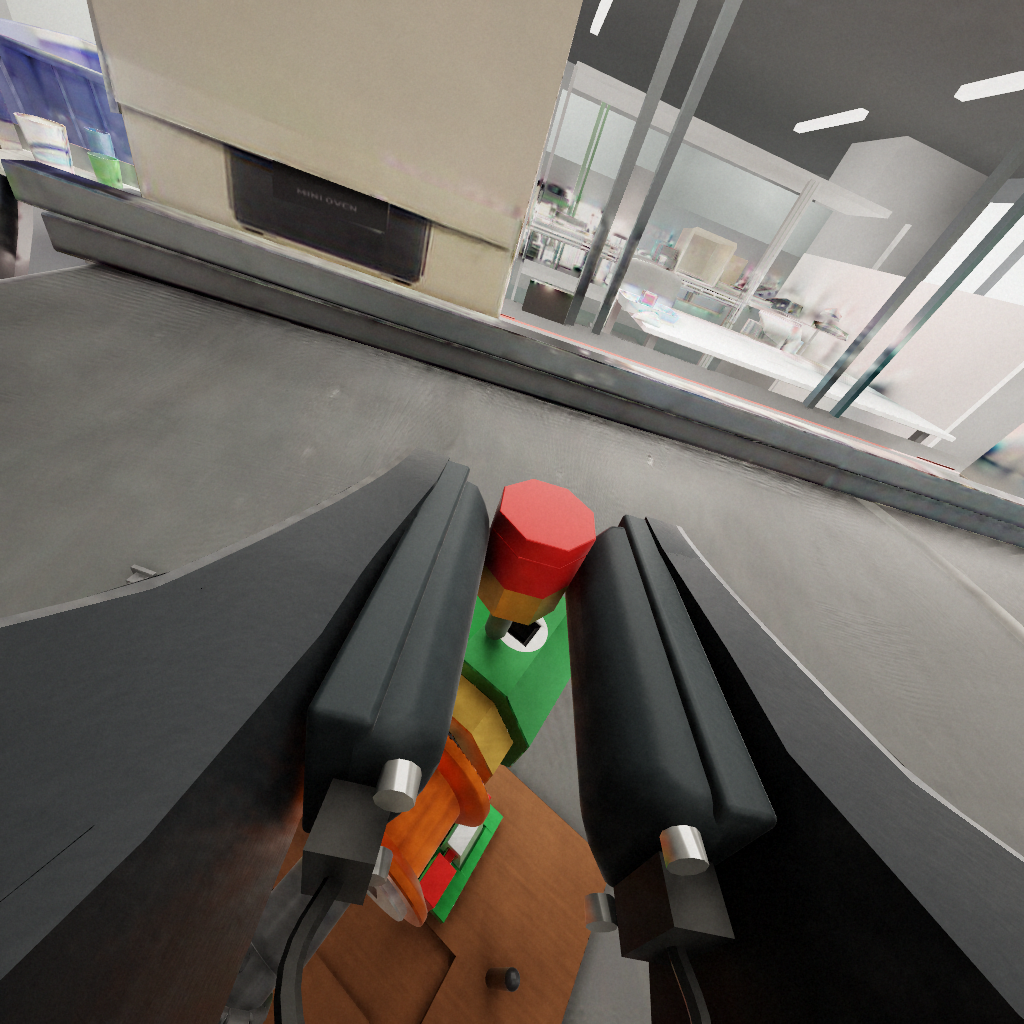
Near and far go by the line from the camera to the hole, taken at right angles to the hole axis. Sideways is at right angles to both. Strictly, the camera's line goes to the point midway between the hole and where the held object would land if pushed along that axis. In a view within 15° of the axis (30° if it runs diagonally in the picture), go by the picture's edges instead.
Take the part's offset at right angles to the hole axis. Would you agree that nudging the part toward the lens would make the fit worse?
Yes

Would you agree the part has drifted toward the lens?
Yes

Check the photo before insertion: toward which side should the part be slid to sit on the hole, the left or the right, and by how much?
The right, 4.7 mm
